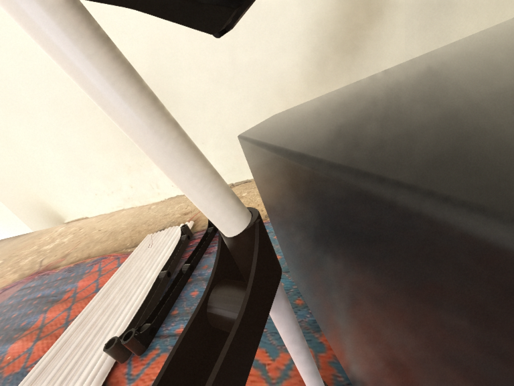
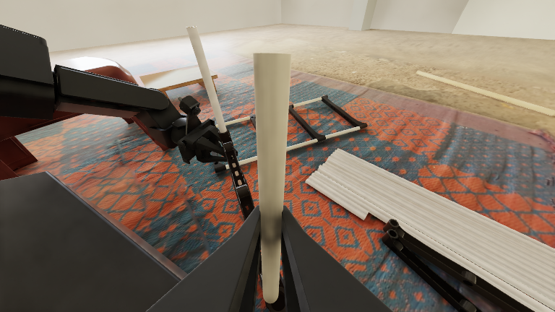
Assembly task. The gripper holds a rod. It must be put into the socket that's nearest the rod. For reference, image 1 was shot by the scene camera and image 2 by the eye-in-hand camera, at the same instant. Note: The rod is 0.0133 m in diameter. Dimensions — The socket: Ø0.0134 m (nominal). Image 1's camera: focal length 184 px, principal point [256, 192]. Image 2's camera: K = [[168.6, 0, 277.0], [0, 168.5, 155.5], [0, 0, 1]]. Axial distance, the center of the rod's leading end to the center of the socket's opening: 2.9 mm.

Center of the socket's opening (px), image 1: [238, 219]
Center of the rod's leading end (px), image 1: [237, 223]
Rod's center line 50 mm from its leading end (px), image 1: [132, 104]
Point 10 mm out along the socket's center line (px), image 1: [229, 200]
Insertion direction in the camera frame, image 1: [0.33, 0.85, 0.41]
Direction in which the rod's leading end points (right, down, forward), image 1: [0.52, 0.72, 0.46]
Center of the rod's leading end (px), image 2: [270, 293]
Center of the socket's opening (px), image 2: [278, 300]
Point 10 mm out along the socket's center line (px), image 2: [277, 298]
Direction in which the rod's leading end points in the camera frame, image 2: [-0.02, 0.87, 0.49]
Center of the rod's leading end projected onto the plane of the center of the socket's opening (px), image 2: [270, 294]
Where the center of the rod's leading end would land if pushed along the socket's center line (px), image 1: [240, 228]

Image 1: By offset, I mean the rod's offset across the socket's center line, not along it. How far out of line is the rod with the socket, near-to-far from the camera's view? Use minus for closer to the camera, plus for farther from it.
-7.4 mm

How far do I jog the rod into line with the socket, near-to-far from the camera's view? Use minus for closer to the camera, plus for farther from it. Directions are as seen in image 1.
+7.4 mm

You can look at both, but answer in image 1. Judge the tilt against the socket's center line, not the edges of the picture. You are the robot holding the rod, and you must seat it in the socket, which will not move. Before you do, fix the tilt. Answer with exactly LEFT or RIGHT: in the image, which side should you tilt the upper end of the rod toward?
RIGHT

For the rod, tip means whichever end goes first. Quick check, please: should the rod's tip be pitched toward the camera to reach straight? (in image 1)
Yes

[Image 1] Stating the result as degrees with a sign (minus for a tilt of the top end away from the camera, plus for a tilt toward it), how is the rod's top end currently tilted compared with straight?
+1.7°

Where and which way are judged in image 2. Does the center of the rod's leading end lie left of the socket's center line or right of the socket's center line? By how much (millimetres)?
Left, 6.3 mm
